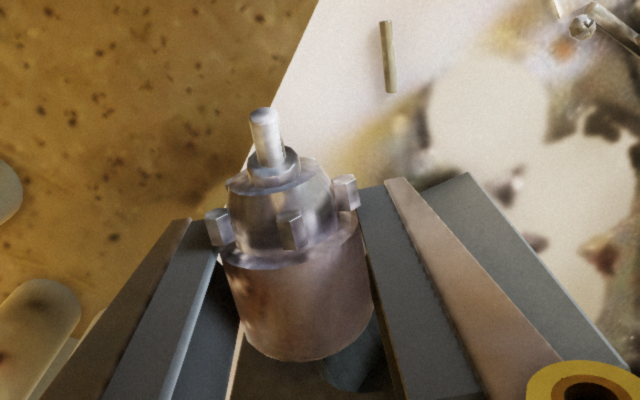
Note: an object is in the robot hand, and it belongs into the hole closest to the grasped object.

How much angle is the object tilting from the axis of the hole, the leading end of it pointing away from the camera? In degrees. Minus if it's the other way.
6.3
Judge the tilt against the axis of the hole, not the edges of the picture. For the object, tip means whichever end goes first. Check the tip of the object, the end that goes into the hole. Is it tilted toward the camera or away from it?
Away from it
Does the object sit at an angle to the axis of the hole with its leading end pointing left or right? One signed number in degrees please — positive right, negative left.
-13.5
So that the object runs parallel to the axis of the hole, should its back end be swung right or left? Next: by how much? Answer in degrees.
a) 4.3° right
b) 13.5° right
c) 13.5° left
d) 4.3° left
c
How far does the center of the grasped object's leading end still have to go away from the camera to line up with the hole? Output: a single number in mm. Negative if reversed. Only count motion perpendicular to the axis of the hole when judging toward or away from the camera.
-11.3
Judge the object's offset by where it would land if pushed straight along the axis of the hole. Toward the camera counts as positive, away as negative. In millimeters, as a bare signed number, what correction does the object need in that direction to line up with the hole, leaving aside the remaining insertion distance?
11.3
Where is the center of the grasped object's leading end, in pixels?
(310, 320)
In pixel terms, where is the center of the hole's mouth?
(390, 326)
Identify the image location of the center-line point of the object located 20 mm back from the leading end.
(291, 242)
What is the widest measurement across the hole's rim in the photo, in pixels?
168
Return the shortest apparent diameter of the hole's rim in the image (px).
101
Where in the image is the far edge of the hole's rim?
(365, 290)
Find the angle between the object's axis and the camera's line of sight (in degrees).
53.4
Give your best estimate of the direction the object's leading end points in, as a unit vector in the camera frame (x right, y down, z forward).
[0.19, 0.89, 0.42]
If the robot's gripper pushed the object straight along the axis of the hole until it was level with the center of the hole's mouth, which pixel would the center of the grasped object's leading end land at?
(318, 333)
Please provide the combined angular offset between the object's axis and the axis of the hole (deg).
14.9
